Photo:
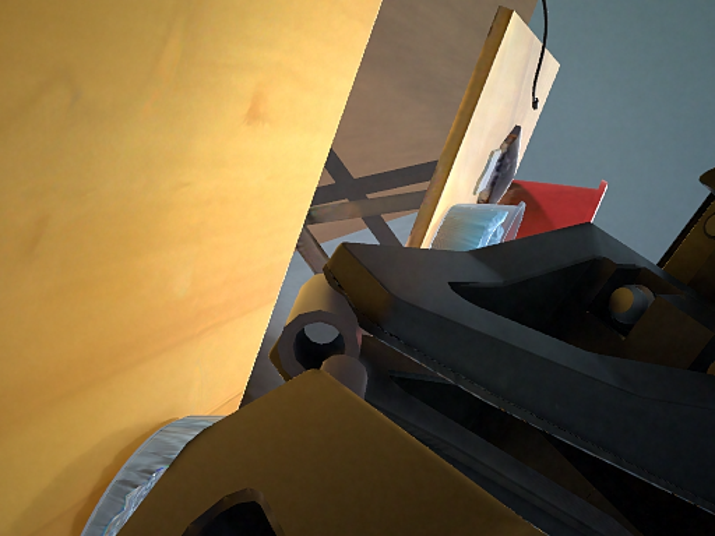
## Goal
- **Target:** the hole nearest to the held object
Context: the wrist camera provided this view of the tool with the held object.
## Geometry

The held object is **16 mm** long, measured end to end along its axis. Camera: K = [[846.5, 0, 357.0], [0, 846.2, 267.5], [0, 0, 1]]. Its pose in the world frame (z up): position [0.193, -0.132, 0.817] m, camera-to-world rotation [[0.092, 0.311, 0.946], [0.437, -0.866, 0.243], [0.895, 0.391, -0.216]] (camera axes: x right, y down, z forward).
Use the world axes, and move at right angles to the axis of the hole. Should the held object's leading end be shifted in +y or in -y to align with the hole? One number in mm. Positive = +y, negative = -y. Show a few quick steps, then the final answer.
Move right ≈ -2.9 mm, along [0.16, 0.24, 0.96]
Move away from the camera ≈ 0.4 mm, along [0.45, -0.88, 0.15]
y: -2.9 × 0.24 + 0.4 × -0.88 = -1.0 mm
Final answer: -1.0
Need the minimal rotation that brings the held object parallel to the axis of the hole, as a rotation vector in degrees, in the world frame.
[-5, -2, -20]
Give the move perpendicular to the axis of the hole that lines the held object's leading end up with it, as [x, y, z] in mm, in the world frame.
[-0.3, -1.1, -2.7]
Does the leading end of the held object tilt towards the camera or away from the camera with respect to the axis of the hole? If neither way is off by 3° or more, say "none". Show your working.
If it were straight, the held object would be seen about 17° from end-on
It's seen about 38° from end-on
Its back end leans 38 - 17 = 21° away from the camera, so its leading end points towards the camera
Final answer: towards
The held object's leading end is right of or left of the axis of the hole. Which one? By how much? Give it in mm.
right, 2.9 mm
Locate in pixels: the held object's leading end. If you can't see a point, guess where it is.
(343, 374)
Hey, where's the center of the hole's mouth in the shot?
(318, 349)
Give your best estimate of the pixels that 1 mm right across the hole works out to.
9.6
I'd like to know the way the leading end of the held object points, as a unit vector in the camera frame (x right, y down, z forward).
[0.16, -0.48, 0.86]
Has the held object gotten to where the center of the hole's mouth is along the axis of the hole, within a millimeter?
no
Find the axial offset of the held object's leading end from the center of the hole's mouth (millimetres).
7.7 mm
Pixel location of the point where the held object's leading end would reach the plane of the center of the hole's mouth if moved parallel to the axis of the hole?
(347, 352)
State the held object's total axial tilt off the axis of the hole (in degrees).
21°
